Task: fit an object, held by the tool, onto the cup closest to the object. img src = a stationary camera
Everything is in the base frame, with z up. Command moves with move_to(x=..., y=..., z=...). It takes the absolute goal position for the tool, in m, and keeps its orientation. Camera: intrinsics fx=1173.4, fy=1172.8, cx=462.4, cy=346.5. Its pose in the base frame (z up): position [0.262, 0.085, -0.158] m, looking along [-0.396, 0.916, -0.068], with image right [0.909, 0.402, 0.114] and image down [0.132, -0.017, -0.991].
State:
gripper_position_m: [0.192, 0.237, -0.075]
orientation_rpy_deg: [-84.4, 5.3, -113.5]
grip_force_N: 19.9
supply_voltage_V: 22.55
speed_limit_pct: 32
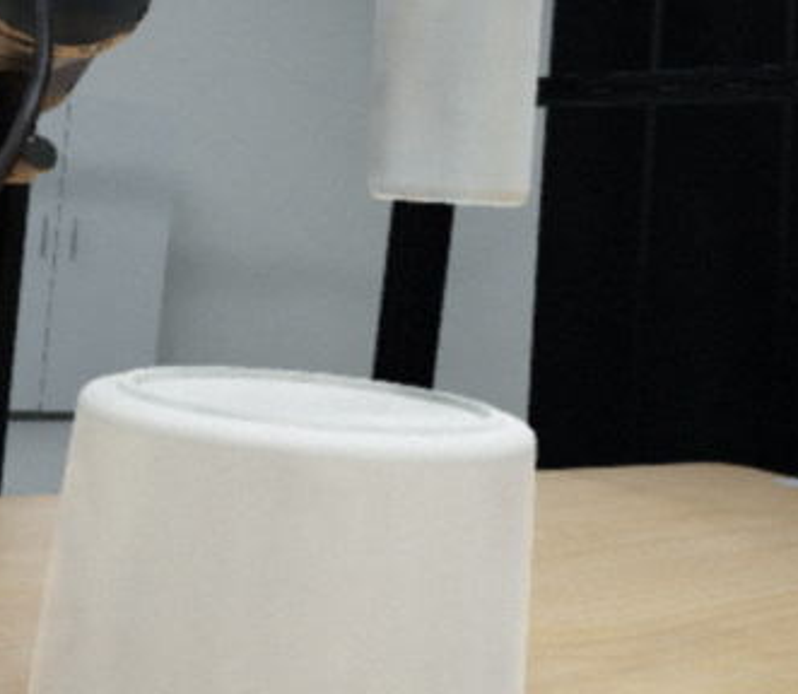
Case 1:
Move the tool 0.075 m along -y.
move_to(x=0.192, y=0.162, z=-0.075)
